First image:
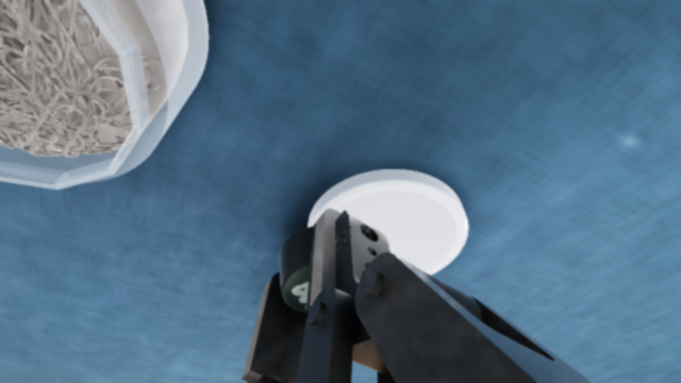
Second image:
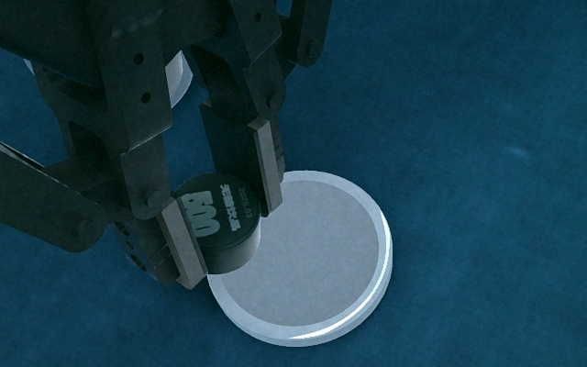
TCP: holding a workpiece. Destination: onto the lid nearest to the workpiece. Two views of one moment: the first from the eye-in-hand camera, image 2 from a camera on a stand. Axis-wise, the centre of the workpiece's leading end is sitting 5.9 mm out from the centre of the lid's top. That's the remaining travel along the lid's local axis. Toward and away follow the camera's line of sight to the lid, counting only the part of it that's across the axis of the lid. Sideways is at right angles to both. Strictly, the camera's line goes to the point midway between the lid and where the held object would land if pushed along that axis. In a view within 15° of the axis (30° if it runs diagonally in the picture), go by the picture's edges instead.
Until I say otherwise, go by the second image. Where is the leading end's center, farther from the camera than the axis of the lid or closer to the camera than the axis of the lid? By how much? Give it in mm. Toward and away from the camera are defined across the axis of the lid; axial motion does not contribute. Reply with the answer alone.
11.8 mm farther
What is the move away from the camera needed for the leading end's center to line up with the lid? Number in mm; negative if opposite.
-11.8
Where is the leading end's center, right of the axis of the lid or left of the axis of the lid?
Left
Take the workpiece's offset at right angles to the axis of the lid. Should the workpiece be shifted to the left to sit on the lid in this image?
No
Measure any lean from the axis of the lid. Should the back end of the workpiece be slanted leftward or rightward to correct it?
It should be slanted leftward.
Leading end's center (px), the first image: (318, 253)
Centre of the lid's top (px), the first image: (386, 242)
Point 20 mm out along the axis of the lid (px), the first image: (393, 289)
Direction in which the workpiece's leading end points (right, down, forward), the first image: [-0.19, -0.60, 0.78]
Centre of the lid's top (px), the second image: (297, 248)
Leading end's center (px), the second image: (216, 235)
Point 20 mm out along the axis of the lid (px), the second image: (288, 217)
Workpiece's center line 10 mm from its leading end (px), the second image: (214, 218)
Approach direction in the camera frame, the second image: [0.13, 0.53, 0.83]
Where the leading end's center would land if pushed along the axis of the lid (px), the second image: (220, 244)
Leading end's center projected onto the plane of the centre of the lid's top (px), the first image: (319, 240)
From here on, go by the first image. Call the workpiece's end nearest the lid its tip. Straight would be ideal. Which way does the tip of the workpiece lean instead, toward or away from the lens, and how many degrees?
Away from the lens, 3°
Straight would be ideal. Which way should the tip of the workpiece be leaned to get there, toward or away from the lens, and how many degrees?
Toward the lens, 3°
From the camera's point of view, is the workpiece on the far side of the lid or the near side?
The near side
